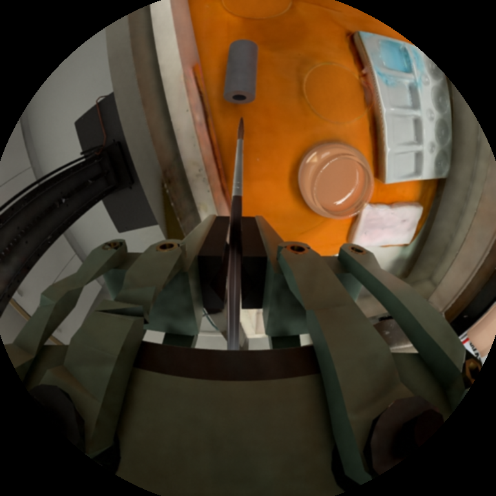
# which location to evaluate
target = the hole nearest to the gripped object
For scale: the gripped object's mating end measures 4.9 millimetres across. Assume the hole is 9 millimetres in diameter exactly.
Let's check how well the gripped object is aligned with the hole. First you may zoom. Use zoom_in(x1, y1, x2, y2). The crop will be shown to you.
zoom_in(190, 70, 290, 170)
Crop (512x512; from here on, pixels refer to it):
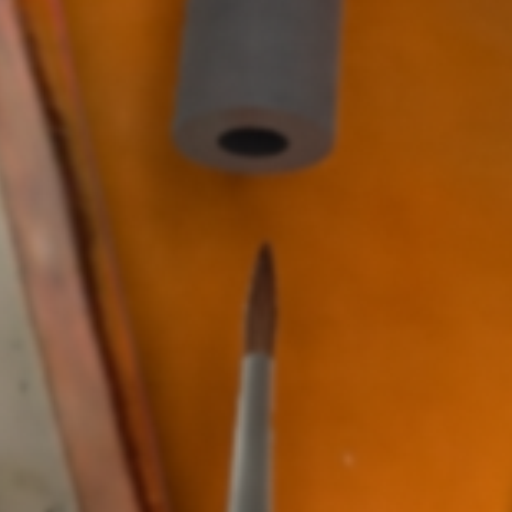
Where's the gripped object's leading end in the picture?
(266, 241)
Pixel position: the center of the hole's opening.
(253, 142)
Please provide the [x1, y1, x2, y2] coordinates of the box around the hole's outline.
[217, 127, 289, 157]
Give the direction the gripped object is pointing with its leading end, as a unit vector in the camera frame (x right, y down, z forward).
[0.04, -0.99, -0.11]
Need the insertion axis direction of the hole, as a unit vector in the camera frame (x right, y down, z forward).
[0.05, -0.94, -0.33]
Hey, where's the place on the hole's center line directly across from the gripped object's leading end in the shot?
(246, 230)
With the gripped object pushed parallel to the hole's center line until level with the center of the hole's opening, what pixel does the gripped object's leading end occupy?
(272, 155)
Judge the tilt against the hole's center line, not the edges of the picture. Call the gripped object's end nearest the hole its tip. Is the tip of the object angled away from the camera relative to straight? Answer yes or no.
yes
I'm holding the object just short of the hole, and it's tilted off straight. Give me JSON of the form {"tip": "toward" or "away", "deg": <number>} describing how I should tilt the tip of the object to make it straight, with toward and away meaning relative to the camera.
{"tip": "toward", "deg": 13.2}
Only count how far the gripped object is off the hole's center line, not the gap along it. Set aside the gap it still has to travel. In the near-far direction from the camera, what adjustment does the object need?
Move it nearer the camera.
